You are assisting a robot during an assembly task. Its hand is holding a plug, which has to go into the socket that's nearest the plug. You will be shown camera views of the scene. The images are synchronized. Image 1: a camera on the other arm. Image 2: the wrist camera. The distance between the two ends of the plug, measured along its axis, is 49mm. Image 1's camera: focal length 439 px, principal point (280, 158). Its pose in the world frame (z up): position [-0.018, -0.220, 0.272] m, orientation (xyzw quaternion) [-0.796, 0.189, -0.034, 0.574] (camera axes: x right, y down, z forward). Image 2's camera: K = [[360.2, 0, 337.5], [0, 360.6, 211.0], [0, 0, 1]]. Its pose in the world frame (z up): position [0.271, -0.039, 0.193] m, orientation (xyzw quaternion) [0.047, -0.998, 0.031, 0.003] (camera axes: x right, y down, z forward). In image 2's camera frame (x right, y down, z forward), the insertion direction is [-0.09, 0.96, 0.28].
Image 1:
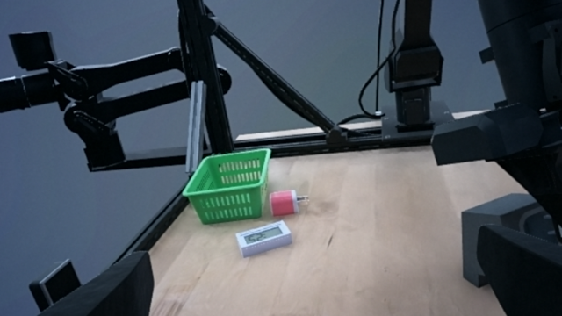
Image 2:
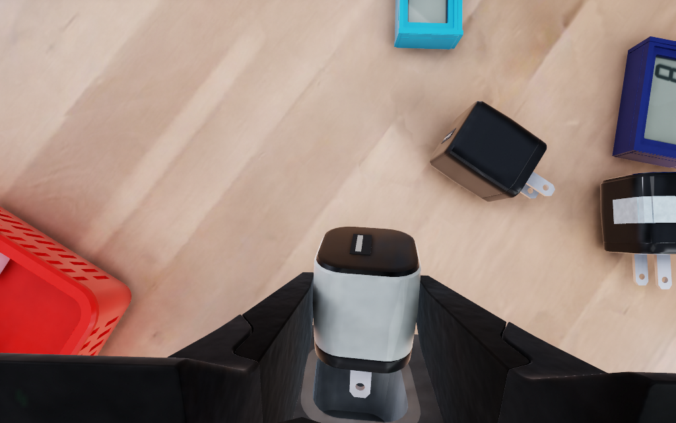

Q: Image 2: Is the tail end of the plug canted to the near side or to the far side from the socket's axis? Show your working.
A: Leading end at (360, 379)
30 mm back along its center line: (365, 302)
If it were straight, that would be at (371, 298)
The difference has a component of 3.9 px to the near side
At about 1.65 px/mm, that's 3.9 / 1.65 = 2.4 mm
Its tail end leans asin(2.4 / 30) = 5° that way, so its leading end points to the far side
So: Near side
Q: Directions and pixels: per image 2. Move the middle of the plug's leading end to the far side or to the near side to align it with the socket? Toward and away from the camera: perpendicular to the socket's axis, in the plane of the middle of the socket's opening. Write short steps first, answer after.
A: Image 2: leading end at (360, 379), socket at (359, 381)
Image 1: leading end at (547, 224), socket at (541, 232)
Let g be the gap along the axis, d the offset away from image 2's camera, and s the offset to the right in image 2
s ≈ 0.4 mm
In image 2 it looks 0.6 mm out along the axis: 0.76 g + 0.65 d = 0.6
In image 1 it looks -7.0 mm across the axis (down is positive): 0.96 d + 0.28 s = -7.0
Solving: g = 7.1 mm, d = -7.4 mm
So: Far side
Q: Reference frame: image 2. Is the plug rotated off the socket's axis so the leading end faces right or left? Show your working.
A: Leading end at (360, 379)
30 mm back along its center line: (365, 302)
If it were straight, that would be at (371, 298)
The difference has a component of 5.7 px left
At about 3.31 px/mm, that's 5.7 / 3.31 = 1.7 mm
Its tail end leans asin(1.7 / 30) = 3° that way, so its leading end points right
So: Right
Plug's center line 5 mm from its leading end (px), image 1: (552, 224)
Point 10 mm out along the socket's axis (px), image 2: (362, 357)
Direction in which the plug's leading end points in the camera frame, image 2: [-0.02, 0.94, 0.34]
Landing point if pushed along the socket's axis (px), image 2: (358, 397)
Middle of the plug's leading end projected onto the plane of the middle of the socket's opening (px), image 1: (539, 223)
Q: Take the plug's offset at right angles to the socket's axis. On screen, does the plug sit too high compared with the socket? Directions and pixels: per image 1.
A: Yes
